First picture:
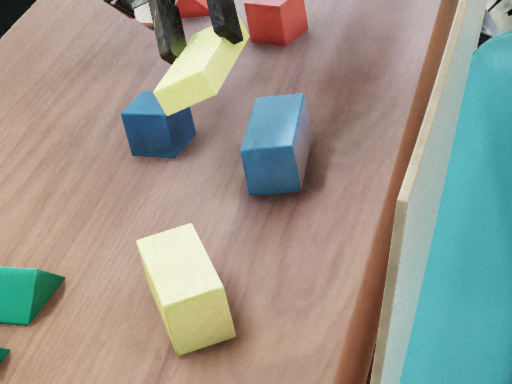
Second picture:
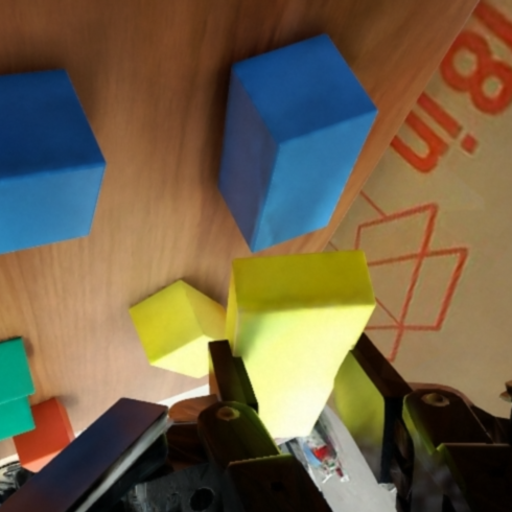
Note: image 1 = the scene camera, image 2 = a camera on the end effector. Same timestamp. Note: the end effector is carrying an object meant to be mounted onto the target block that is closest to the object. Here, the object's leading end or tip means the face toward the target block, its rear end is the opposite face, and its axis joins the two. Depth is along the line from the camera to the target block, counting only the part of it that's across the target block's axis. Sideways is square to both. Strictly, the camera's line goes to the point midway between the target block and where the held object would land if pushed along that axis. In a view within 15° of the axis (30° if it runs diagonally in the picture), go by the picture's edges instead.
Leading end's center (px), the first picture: [210, 74]
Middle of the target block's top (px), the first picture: [273, 120]
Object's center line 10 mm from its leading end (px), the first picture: [201, 58]
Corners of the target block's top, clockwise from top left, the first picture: [255, 97], [305, 92], [292, 145], [238, 150]
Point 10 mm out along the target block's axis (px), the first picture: [269, 104]
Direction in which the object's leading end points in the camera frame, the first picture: [0.46, 0.83, 0.32]
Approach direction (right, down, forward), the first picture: [0.18, 0.84, 0.51]
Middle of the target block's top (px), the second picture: [307, 192]
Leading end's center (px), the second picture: [274, 340]
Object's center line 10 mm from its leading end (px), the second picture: [280, 373]
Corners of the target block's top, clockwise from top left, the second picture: [278, 145], [382, 109], [328, 226], [250, 255]
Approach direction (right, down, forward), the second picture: [-0.37, -0.85, 0.37]
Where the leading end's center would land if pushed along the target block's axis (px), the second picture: [223, 237]
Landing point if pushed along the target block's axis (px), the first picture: [224, 133]
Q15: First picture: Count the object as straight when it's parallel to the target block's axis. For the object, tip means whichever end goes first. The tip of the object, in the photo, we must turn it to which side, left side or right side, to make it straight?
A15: left
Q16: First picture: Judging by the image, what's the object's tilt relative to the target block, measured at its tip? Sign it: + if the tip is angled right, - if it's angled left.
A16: 16°
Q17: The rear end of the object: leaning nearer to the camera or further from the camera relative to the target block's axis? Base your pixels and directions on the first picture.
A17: Further
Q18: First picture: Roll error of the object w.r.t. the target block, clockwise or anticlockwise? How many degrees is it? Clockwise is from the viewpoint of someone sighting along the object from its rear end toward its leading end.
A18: 0°
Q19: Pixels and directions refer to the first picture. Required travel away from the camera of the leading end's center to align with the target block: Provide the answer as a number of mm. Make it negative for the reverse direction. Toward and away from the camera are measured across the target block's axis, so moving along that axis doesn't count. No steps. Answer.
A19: 2.9
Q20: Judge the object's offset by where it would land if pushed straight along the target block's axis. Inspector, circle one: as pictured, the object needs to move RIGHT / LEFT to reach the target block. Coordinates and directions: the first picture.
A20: Right
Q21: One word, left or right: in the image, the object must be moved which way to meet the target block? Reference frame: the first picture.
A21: right
